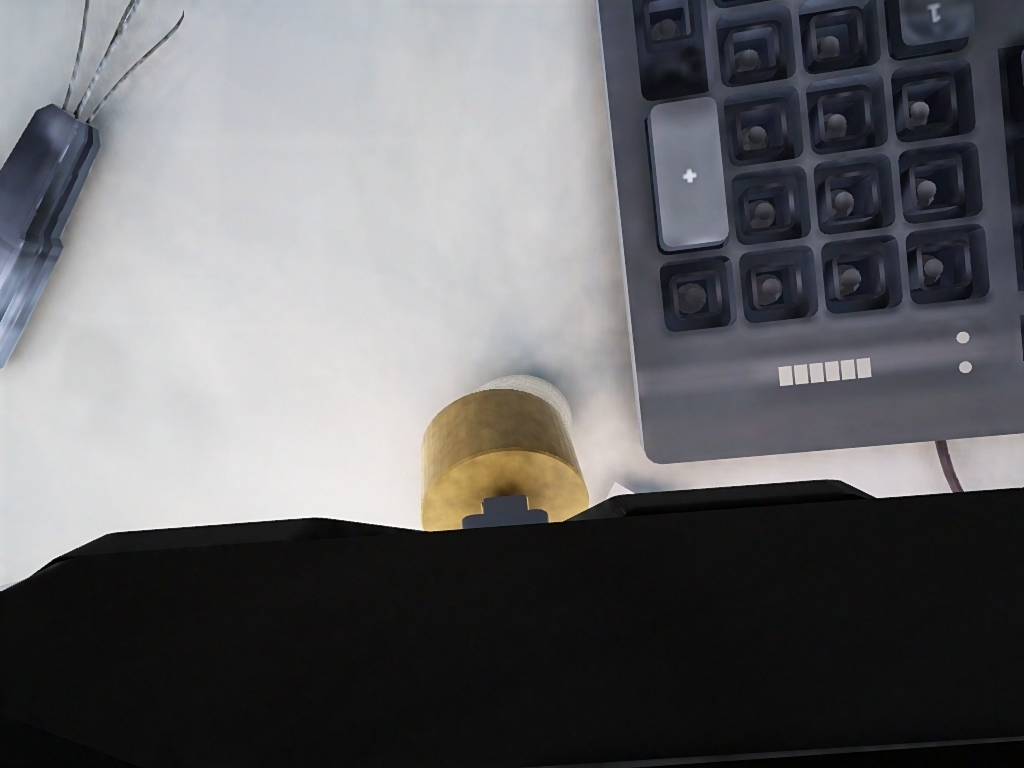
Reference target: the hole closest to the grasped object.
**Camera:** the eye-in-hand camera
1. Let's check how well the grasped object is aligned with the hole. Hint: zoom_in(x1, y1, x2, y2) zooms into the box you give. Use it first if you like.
zoom_in(450, 440, 550, 540)
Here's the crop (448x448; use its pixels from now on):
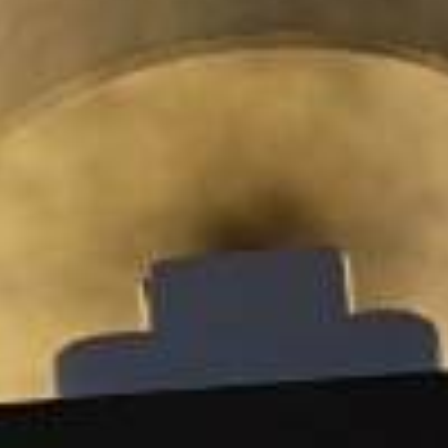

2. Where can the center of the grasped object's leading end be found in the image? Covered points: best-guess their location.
[252, 309]

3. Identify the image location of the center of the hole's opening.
[252, 337]

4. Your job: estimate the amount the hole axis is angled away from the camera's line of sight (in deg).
46

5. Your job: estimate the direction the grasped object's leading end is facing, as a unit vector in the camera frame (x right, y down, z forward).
[-0.05, -0.68, 0.73]

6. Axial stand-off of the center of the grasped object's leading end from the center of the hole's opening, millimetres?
2 mm

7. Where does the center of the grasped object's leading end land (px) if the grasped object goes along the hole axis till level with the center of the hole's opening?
[248, 283]

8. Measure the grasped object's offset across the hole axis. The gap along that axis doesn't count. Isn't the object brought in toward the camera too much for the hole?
Yes

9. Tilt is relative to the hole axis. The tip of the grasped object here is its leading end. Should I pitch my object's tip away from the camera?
Yes.

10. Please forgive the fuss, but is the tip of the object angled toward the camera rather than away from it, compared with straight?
Yes
